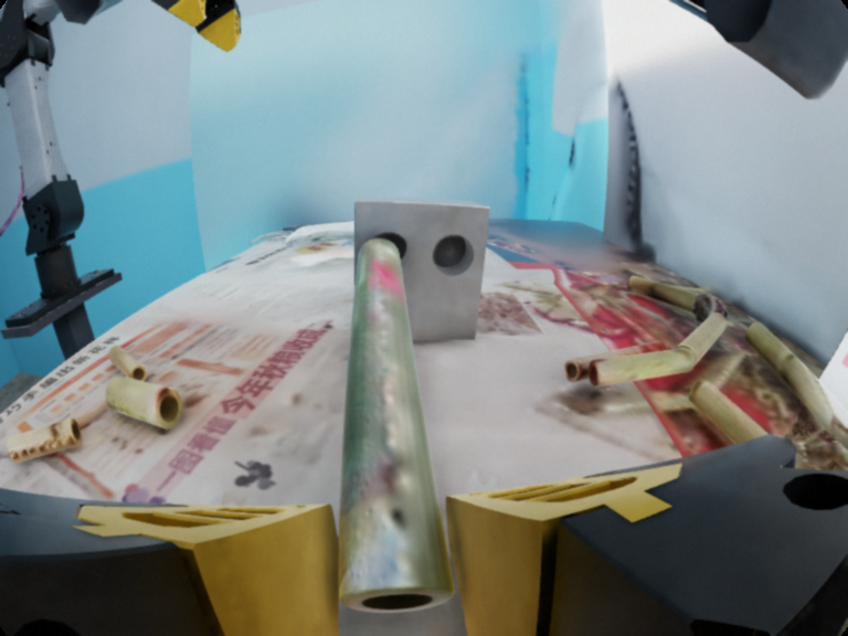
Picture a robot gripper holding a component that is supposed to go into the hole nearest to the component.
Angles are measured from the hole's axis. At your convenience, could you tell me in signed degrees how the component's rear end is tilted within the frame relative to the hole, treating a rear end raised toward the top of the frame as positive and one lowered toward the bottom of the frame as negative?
-9°
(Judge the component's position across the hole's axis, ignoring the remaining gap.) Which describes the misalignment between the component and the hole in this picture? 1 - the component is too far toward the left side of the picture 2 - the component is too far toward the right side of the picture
1
